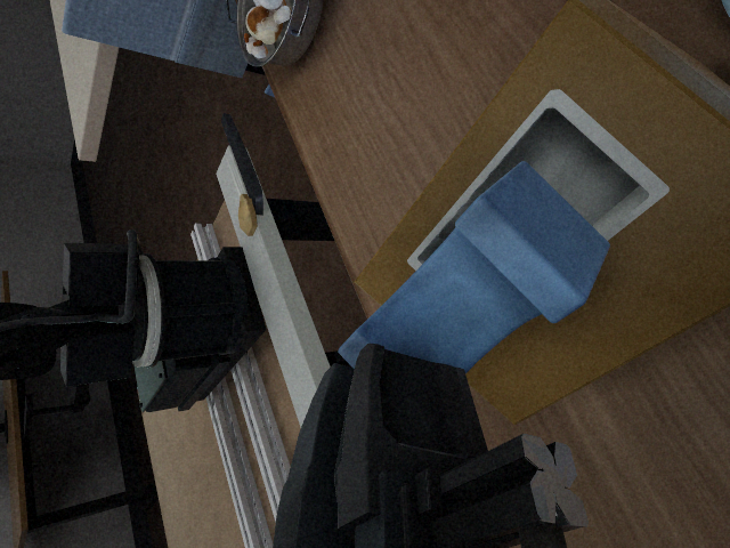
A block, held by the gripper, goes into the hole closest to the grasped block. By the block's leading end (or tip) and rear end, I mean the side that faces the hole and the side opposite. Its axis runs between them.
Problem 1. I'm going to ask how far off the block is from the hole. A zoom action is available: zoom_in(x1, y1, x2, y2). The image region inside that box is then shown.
zoom_in(350, 60, 730, 440)
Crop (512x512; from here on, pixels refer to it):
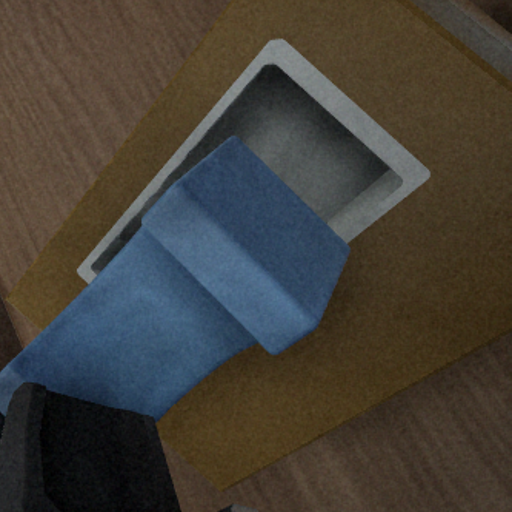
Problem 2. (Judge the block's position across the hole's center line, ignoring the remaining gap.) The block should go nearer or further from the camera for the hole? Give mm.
Nearer, 5.0 mm.
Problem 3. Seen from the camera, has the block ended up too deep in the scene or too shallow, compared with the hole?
Too deep
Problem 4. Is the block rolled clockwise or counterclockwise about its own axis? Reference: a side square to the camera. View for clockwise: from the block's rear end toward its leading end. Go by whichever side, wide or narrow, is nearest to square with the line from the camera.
Clockwise
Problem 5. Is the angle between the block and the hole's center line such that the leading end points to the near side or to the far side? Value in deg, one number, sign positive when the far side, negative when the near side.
5
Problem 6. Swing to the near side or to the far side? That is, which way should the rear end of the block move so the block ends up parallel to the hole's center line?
Far side
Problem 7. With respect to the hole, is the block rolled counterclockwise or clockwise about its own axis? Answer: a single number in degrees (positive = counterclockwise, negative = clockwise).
-1
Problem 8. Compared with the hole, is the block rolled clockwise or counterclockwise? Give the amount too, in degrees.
Clockwise, 1 degree
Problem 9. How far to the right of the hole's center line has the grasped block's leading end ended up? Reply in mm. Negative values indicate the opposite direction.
-0.1
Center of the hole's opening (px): [222, 231]
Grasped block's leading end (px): [180, 293]
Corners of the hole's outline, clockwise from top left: [268, 59], [411, 177], [188, 359], [86, 270]
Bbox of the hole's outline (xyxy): [86, 59, 411, 359]
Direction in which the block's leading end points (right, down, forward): [0.49, -0.42, 0.77]
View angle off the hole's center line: 30 degrees
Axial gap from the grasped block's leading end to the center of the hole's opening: 21.3 mm
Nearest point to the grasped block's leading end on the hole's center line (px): [192, 276]
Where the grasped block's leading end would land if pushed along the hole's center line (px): [211, 247]
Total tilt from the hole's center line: 5 degrees
